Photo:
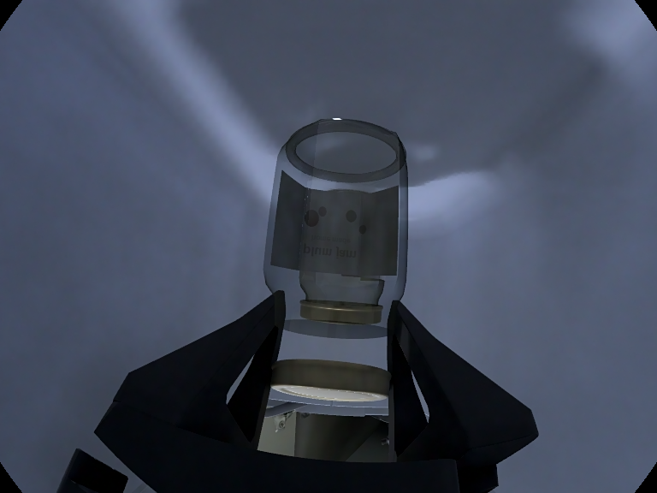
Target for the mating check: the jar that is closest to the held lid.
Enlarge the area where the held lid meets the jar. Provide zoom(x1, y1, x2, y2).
zoom(210, 243, 460, 493)
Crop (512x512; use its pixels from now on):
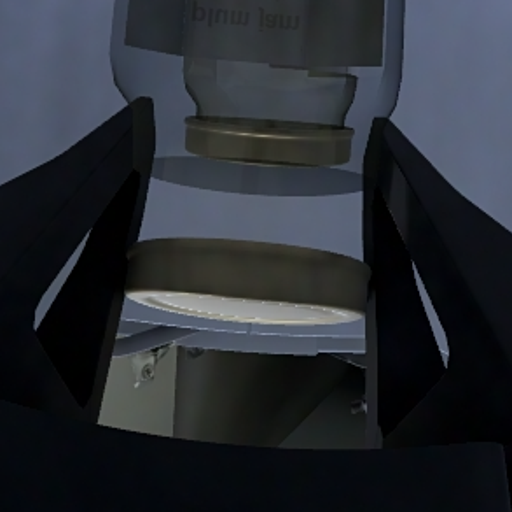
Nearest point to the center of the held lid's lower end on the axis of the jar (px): (244, 290)

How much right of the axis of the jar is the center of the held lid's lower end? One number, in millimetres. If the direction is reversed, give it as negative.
0.3
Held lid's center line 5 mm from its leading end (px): (246, 290)
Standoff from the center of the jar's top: 21.2 mm

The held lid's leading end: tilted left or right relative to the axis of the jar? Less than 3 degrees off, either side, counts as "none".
none
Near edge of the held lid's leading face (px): (252, 239)

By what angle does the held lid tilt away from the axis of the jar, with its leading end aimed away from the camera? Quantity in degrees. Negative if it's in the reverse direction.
28
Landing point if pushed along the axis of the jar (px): (256, 163)
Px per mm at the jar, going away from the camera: 0.8
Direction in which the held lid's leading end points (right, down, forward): [0.09, -0.79, 0.60]
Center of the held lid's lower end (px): (248, 266)

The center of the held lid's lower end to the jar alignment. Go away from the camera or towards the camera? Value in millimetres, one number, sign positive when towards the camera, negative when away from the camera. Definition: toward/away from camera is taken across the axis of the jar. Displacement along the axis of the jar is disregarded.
14.0

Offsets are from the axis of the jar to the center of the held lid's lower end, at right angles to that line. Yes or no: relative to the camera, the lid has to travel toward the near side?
Yes
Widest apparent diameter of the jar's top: 246 px
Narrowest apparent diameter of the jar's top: 36 px
